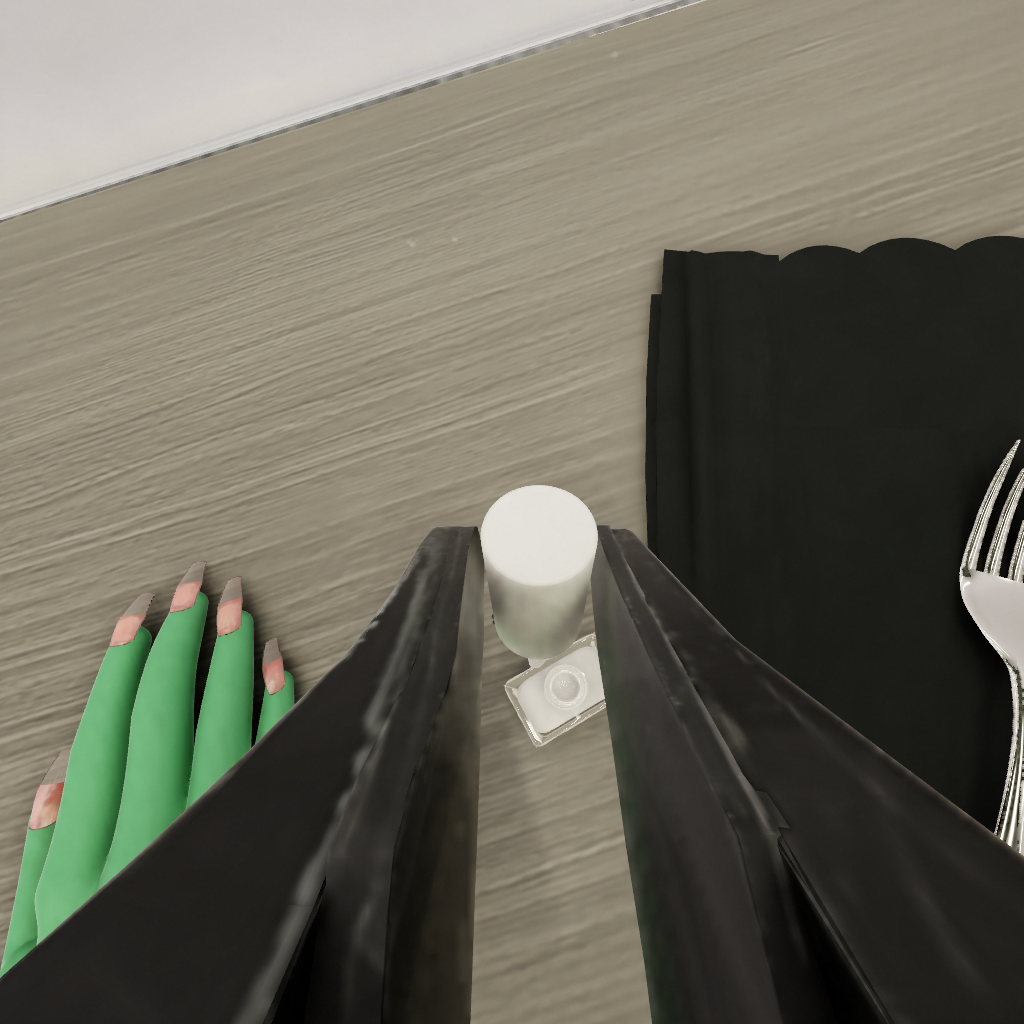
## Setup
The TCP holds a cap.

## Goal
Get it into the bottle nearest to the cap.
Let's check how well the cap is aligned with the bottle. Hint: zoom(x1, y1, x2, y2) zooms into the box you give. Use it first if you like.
zoom(490, 610, 600, 720)
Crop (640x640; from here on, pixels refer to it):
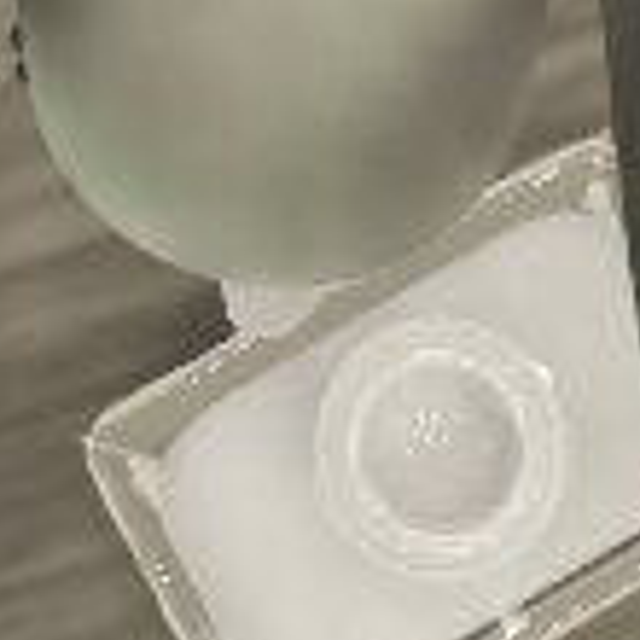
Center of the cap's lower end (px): (275, 309)
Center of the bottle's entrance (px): (439, 447)
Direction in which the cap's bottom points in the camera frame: [0.04, 0.55, 0.84]
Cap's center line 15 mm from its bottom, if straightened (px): (249, 278)
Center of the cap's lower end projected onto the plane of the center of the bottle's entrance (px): (309, 350)
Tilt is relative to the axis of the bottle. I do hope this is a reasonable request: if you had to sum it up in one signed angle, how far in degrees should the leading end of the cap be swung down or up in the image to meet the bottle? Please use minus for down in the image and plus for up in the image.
+13°
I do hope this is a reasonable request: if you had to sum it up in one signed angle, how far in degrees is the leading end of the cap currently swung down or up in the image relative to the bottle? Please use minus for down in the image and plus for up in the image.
-13°
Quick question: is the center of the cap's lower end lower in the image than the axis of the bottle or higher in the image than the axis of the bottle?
Higher
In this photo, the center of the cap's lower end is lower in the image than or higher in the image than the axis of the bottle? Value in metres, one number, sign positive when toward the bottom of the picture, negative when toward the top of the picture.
-0.004
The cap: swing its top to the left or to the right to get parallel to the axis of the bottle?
Left
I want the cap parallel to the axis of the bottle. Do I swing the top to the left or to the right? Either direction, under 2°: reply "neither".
Left
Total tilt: 14°
